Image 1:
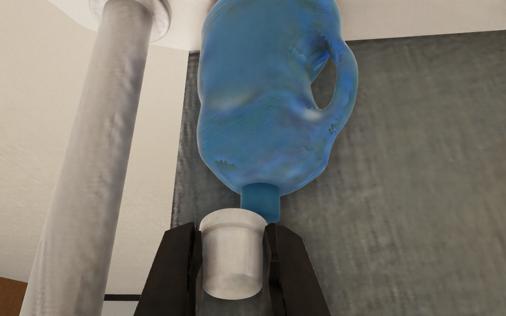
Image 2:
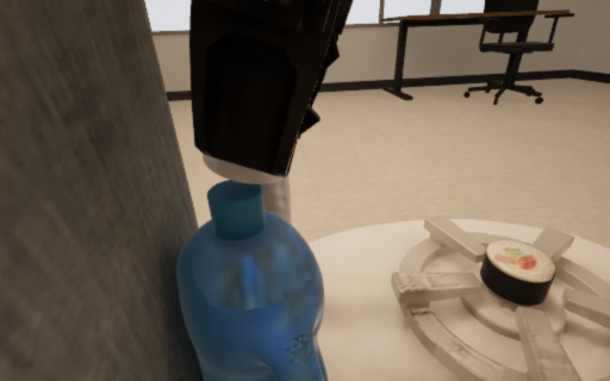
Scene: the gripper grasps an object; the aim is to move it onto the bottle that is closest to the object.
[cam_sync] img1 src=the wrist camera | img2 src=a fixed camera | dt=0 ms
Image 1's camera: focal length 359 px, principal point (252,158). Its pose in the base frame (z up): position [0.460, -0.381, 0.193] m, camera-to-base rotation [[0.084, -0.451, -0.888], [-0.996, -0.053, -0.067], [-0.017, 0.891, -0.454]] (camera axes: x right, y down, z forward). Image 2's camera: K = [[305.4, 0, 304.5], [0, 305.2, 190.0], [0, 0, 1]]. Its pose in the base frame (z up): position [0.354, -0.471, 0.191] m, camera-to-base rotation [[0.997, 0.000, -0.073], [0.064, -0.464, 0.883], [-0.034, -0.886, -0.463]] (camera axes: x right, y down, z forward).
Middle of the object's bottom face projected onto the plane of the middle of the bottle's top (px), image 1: (234,217)
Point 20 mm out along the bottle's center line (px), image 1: (259,273)
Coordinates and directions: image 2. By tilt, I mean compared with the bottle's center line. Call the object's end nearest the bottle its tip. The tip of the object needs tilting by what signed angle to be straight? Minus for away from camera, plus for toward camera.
+5°
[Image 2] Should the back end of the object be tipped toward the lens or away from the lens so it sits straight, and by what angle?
Away from the lens, 5°
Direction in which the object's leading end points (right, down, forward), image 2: [-0.25, 0.85, 0.46]
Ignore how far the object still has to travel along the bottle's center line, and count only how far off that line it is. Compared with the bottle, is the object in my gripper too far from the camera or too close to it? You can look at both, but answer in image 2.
It's too far from the camera.
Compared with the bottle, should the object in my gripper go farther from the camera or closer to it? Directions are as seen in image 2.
It should go closer to the camera.
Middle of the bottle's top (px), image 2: (234,189)
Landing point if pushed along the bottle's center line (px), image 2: (247,174)
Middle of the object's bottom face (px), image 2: (245,164)
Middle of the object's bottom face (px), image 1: (234,227)
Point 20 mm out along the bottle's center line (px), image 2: (223,119)
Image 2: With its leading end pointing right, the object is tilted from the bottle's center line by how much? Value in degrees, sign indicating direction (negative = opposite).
-16
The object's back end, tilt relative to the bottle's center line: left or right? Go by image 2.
Right
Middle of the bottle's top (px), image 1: (260,220)
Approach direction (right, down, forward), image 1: [0.02, -0.89, 0.45]
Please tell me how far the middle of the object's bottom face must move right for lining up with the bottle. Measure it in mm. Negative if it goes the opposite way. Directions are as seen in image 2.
-4.3
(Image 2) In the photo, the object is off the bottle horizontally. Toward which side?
The right side
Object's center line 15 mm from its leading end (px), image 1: (232,264)
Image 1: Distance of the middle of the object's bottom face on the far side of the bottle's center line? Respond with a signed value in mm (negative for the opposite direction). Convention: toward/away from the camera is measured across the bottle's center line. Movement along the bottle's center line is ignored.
-2.0
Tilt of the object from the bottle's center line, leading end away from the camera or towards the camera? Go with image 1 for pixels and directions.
Away
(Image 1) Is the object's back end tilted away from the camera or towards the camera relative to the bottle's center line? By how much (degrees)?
17° towards
